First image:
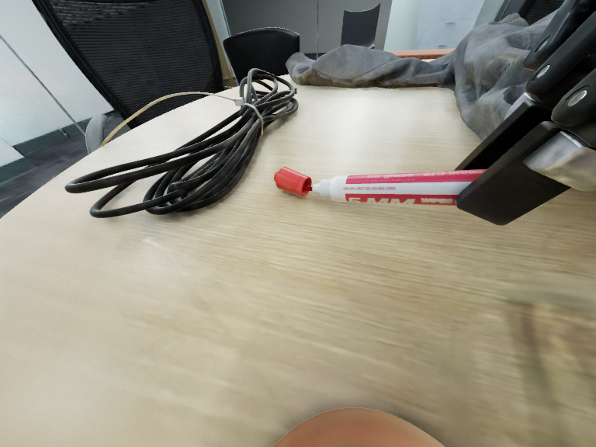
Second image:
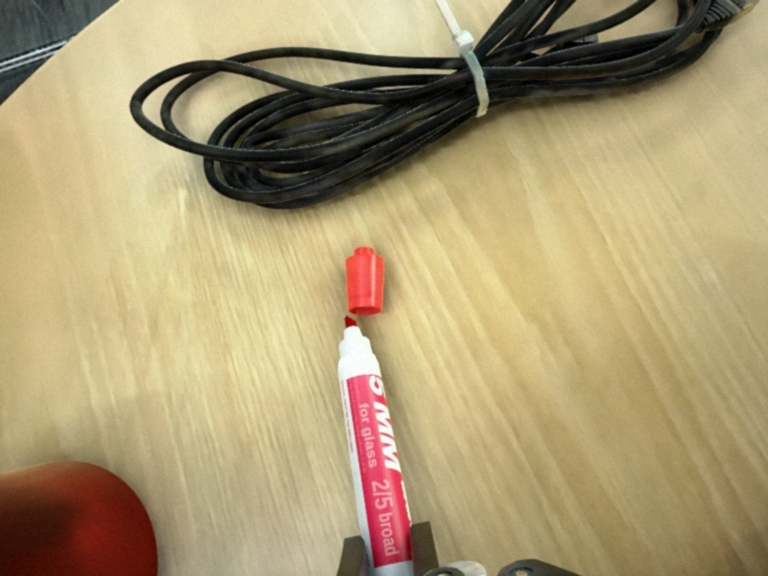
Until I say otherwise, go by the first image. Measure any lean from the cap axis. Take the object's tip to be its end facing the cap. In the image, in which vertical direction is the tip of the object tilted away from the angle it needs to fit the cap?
Down

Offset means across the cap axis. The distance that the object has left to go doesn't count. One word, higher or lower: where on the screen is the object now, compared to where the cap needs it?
lower

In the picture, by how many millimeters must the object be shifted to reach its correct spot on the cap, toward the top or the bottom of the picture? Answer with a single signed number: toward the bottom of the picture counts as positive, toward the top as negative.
-2 mm

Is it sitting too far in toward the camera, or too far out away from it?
Too far in toward the camera

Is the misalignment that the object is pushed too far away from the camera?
No

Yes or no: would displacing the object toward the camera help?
No

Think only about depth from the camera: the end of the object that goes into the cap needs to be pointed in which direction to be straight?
Toward the camera

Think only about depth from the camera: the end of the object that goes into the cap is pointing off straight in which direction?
Away from the camera
